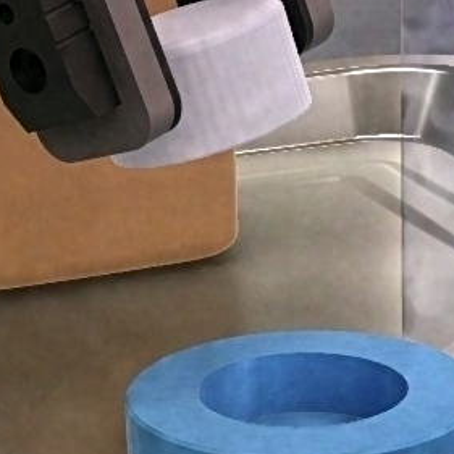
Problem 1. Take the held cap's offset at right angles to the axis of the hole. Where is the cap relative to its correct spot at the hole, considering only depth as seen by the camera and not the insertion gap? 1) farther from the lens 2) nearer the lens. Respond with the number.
1
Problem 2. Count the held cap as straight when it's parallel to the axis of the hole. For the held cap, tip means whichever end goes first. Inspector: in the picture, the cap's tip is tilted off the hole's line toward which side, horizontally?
Right
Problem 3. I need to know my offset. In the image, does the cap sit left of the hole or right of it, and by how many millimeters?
Left of it, 12 mm
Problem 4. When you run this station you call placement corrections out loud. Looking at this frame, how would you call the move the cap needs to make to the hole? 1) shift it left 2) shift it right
2
